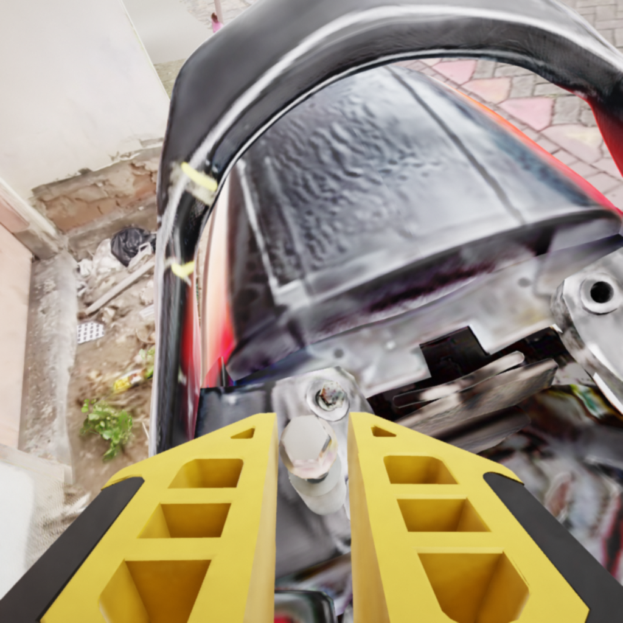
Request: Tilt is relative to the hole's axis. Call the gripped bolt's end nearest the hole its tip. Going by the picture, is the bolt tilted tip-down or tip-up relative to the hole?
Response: tip-up
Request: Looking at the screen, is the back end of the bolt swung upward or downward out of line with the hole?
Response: downward
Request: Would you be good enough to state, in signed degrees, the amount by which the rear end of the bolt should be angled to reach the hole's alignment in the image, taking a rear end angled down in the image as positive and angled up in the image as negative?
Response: -3°
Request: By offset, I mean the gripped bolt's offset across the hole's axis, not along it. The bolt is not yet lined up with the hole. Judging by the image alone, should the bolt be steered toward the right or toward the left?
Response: Toward the left
